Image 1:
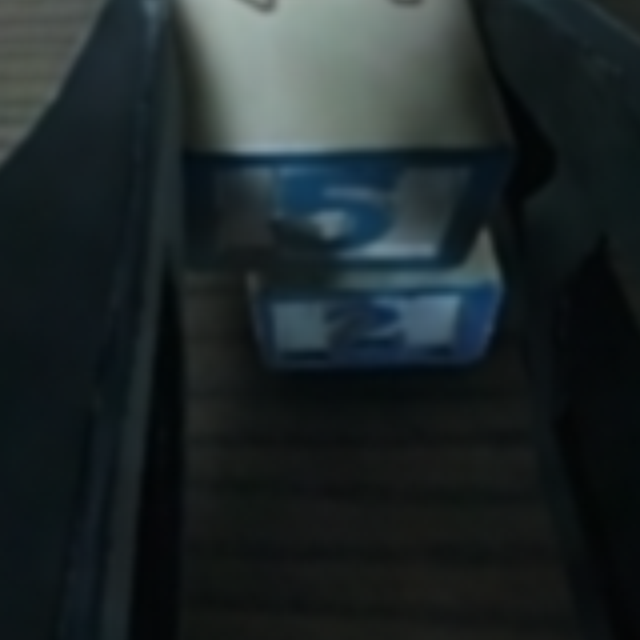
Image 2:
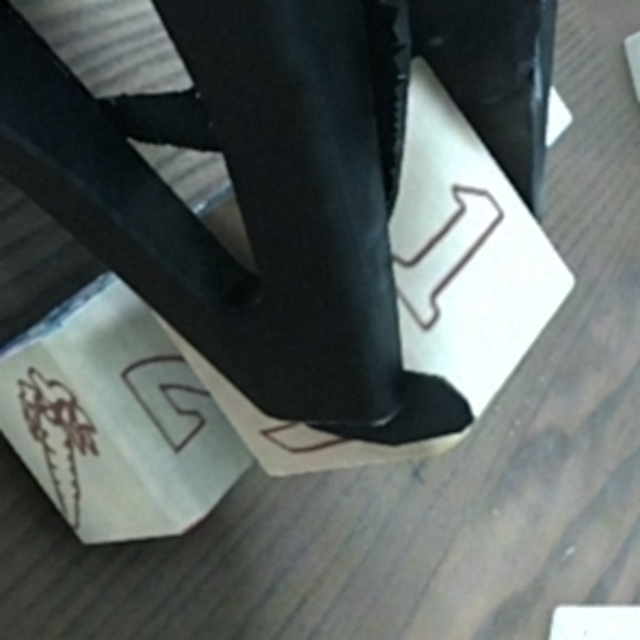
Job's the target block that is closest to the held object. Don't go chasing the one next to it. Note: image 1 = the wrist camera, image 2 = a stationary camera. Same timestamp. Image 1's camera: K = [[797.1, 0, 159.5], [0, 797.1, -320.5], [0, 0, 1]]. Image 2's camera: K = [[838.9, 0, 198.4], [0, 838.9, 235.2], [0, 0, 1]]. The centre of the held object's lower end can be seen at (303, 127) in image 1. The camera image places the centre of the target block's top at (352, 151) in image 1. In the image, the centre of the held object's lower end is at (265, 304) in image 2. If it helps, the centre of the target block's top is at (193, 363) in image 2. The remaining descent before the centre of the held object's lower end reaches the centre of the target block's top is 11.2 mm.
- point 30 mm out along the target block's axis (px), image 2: (354, 302)
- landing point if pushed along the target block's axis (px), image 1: (306, 168)
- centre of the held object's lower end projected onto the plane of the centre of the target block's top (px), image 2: (213, 326)
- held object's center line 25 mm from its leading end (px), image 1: (315, 17)
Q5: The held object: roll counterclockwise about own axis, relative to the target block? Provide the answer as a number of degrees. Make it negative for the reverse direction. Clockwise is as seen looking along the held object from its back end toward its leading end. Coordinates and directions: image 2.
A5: 0
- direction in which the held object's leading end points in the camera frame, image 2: [-0.51, 0.31, 0.81]
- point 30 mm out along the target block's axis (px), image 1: (353, 25)
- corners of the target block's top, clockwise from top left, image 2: (48, 328), (193, 218), (314, 393), (194, 531)
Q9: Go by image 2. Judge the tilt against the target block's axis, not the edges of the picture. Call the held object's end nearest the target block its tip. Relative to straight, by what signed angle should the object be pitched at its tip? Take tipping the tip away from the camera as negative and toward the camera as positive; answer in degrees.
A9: +4°
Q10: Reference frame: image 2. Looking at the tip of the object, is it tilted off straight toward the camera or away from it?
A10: Away
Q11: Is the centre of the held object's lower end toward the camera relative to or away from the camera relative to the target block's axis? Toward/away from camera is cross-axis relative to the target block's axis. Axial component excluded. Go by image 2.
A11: away
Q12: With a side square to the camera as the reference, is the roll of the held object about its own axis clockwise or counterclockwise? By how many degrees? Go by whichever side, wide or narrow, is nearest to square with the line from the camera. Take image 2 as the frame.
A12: counterclockwise, 15°
